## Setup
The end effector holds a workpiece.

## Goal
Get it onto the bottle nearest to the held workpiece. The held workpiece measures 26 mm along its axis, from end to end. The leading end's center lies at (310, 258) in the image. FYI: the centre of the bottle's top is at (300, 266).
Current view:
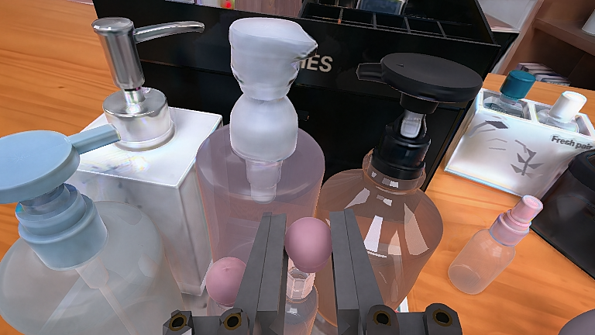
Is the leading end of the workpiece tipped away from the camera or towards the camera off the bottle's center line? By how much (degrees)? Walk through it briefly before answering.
If it were straight, the workpiece would be seen about 33° from end-on
It's seen about 38° from end-on
Its back end leans 38 - 33 = 5° away from the camera, so its leading end points towards the camera
=> Towards, 5 degrees

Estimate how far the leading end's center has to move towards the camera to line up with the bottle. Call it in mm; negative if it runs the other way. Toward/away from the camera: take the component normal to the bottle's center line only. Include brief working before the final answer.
Leading end at (310, 258), bottle at (300, 266)
Gap along the axis ≈ 8.6 mm
Pushed straight on, it lands at (308, 266)
Its miss has a component of 1.5 px away from the camera
Scale that way ≈ 1.6 px/mm
Offset = 1.5 / 1.6 = 0.9 mm
=> 0.9
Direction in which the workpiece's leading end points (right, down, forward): [0.07, 0.81, 0.58]
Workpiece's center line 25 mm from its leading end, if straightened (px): (316, 229)
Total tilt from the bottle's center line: 11 degrees
